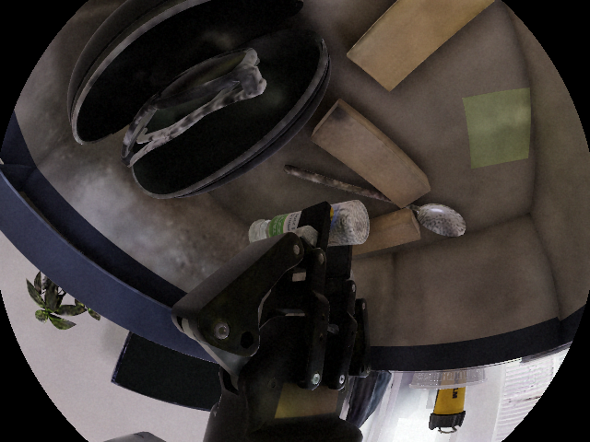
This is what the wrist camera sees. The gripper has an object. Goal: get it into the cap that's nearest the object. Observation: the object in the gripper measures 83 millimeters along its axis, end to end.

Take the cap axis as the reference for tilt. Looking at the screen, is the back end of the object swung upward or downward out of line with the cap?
downward

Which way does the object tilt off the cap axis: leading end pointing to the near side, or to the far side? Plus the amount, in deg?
Far side, 6°
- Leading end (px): (275, 232)
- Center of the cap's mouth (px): (271, 234)
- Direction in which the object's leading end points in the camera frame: [-0.71, 0.12, 0.69]
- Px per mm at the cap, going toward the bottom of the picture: 1.1
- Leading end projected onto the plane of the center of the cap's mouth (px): (271, 234)
